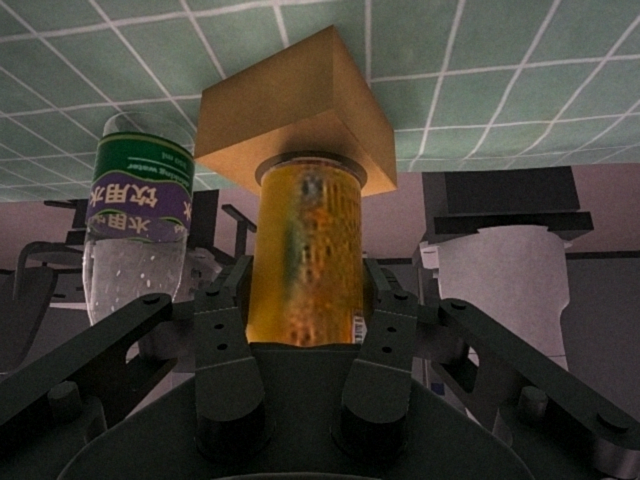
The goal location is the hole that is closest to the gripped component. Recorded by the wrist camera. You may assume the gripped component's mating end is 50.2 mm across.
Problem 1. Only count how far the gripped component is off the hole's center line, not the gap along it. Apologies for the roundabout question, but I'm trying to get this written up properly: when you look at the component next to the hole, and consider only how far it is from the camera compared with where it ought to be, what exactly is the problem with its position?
It's too close to the camera

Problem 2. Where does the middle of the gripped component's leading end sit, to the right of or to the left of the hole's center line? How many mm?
Right, 0.2 mm

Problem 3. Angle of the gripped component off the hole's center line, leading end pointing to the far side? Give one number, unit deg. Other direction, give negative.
1

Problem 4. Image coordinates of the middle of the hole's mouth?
[311, 180]

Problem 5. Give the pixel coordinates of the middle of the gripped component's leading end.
[311, 185]

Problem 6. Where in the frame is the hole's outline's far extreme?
[311, 198]

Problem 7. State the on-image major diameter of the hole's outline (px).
91 px

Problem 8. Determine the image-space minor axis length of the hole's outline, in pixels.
42 px

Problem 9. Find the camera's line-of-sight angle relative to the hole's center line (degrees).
64°

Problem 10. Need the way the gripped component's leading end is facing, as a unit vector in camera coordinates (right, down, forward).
[0.03, -0.96, 0.29]

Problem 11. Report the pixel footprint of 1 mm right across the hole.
1.7

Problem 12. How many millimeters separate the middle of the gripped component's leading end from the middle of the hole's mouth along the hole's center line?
16.1 mm

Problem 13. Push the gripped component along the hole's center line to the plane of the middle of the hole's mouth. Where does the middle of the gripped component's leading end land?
[312, 156]

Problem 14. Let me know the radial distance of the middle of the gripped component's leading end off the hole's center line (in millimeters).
27.1 mm
